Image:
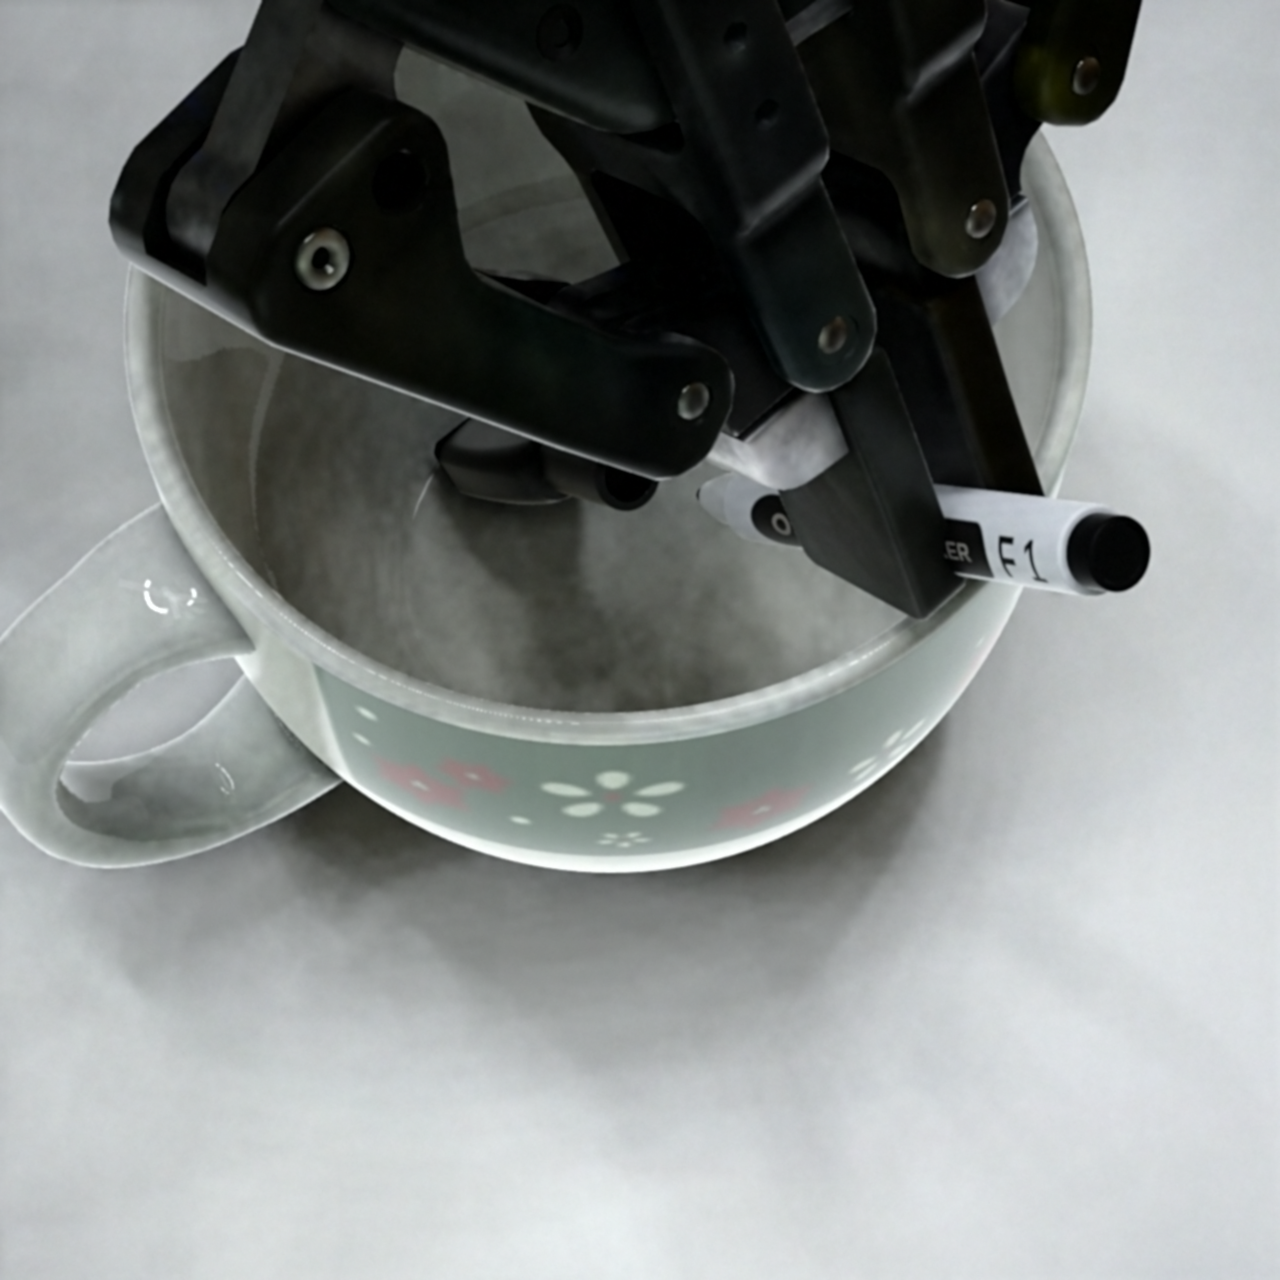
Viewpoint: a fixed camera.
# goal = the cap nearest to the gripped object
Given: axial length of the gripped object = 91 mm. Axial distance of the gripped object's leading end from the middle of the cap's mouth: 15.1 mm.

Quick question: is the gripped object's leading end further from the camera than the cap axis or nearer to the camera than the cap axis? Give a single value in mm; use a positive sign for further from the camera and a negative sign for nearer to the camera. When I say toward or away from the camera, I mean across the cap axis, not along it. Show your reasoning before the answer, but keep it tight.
Leading end at [697, 493], cap at [628, 475]
Gap along the axis ≈ 15.1 mm
Pushed straight in, it lands at [644, 478]
Its miss has a component of 15.3 px further from the camera
Scale that way ≈ 6.33 px/mm
Offset = 15.3 / 6.33 = 2.4 mm
Answer: 2.4
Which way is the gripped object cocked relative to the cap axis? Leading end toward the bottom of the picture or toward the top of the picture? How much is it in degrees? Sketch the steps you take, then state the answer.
Leading end at [697, 493]
50 mm back along its center line: [903, 523]
If it were straight, that would be at [903, 553]
The difference has a component of 29.2 px toward the top of the picture
At about 8.51 px/mm, that's 29.2 / 8.51 = 3.4 mm
Its back end leans asin(3.4 / 50) = 4° that way, so its leading end points toward the bottom of the picture
Answer: 4 degrees down
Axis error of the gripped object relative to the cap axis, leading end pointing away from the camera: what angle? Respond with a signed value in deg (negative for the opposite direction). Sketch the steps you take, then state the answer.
If it were straight, the gripped object would be seen about 30° from end-on
It's seen about 29° from end-on
Its back end leans 30 - 29 = 1° nearer to the camera, so its leading end points further from the camera
Answer: 1
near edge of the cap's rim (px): [606, 468]
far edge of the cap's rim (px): [651, 482]
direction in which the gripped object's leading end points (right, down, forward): [-0.47, -0.12, 0.88]
